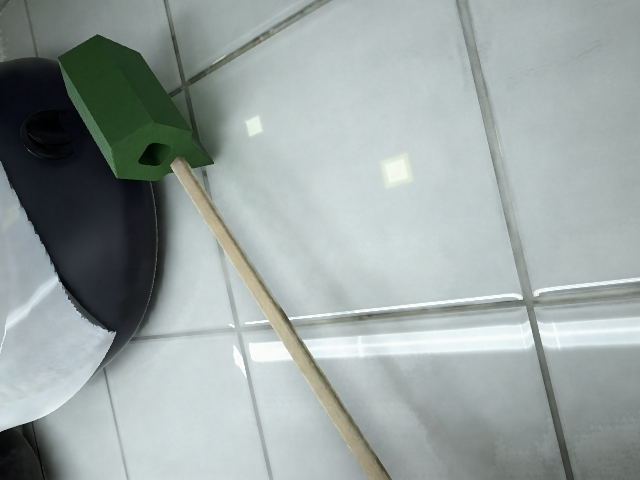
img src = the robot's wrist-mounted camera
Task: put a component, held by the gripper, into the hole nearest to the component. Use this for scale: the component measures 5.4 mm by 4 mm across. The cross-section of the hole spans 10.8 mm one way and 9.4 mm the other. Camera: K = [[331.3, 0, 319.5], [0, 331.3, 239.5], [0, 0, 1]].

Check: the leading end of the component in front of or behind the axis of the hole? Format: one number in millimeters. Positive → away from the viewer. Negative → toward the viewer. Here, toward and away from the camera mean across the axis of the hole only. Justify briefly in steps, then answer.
Leading end at (177, 162), hole at (155, 154)
Gap along the axis ≈ 4.4 mm
Pushed straight in, it lands at (172, 153)
Its miss has a component of 6.1 px away from the viewer
Scale that way ≈ 1.81 px/mm
Offset = 6.1 / 1.81 = 3.4 mm
Answer: 3.4
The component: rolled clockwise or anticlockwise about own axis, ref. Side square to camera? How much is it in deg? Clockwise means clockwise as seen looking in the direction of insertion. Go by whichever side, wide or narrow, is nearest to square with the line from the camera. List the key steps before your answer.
Across its leading end, its midline runs from (173, 167) to (182, 157)
Square to the camera, that would run from (170, 165) to (184, 158)
So it's rolled about 32° anticlockwise
Answer: 32° anticlockwise
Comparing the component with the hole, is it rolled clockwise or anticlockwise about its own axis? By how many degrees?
6° clockwise
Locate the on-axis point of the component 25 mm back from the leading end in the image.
(211, 214)
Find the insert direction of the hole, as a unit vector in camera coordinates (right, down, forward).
[-0.57, -0.79, 0.21]
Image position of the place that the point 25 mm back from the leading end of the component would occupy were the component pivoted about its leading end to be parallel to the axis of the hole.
(211, 214)
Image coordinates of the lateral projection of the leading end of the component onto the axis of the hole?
(161, 163)
